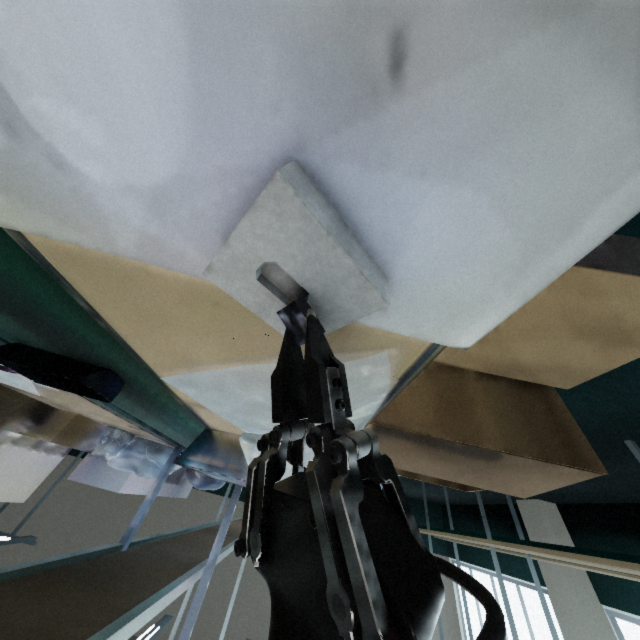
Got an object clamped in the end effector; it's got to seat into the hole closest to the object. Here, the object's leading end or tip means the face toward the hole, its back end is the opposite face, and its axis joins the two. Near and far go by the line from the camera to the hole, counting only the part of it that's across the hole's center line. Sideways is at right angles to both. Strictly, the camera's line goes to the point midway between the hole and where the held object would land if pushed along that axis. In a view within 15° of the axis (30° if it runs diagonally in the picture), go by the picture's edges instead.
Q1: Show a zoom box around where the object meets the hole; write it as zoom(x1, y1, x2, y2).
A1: zoom(220, 210, 410, 400)
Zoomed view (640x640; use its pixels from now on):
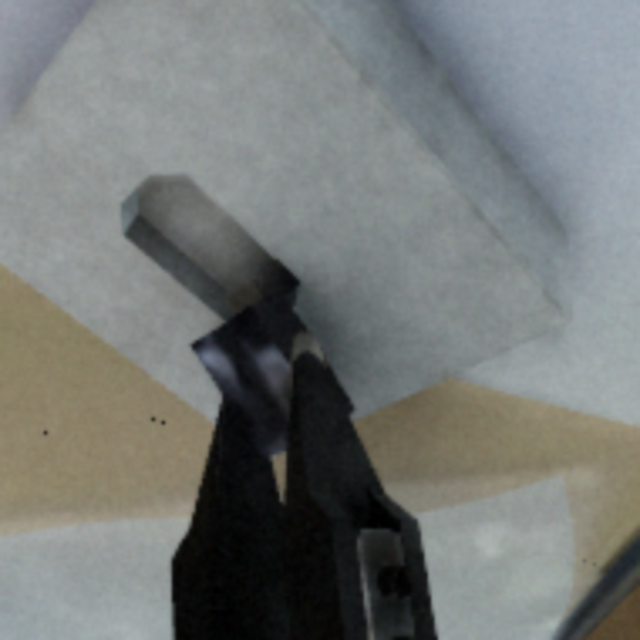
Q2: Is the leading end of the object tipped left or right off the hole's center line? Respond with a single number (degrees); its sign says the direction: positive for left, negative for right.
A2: -24
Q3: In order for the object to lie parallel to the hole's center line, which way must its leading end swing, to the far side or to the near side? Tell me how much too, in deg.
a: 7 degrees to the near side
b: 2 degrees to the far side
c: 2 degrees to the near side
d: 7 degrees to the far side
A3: a
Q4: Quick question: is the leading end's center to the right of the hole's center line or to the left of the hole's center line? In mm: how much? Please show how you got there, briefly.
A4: Leading end at (295, 359), hole at (210, 257)
Gap along the axis ≈ 6.4 mm
Pushed straight in, it lands at (303, 337)
Its miss has a component of 115.5 px right
Scale that way ≈ 5.21 px/mm
Offset = 115.5 / 5.21 = 22.2 mm
So: 22.2 mm right
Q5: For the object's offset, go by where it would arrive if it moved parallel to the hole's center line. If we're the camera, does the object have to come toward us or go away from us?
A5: toward us
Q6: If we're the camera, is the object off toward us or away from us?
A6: away from us
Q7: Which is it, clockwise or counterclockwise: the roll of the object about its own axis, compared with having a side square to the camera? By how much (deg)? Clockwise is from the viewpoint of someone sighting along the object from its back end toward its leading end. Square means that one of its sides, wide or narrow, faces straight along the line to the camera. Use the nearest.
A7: 7 degrees clockwise
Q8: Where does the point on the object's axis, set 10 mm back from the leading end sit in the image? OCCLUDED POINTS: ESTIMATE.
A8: (266, 381)
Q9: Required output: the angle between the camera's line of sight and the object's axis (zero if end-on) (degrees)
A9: 43
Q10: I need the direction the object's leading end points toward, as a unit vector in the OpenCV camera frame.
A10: [0.50, -0.42, 0.76]
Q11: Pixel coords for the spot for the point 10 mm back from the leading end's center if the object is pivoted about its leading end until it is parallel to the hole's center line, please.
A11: (283, 396)
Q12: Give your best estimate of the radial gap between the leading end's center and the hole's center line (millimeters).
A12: 24.2
